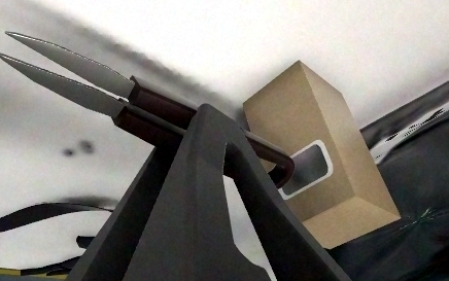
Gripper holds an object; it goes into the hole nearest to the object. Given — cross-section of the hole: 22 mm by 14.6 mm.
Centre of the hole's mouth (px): x=301, y=170
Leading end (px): x=284, y=175
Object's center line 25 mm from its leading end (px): x=241, y=155
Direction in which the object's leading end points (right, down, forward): [0.73, 0.30, 0.62]
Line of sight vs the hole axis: 37.2 degrees
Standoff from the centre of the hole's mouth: 12 mm
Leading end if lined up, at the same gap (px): x=283, y=161
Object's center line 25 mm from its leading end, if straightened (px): x=242, y=156
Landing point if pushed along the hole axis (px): x=302, y=184
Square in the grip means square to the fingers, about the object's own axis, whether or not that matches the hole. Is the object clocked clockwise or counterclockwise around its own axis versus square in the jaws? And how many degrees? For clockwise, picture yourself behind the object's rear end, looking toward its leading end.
23.9 degrees counterclockwise
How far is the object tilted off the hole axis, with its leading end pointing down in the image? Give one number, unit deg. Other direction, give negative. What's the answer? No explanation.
0.6
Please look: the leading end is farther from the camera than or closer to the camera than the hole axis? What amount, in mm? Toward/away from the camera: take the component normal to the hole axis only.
4 mm closer
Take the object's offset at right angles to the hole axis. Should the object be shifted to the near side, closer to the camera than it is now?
No
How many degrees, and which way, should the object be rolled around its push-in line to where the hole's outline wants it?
22.6° clockwise.
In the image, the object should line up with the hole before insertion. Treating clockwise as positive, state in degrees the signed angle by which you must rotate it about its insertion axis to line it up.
+22.6°
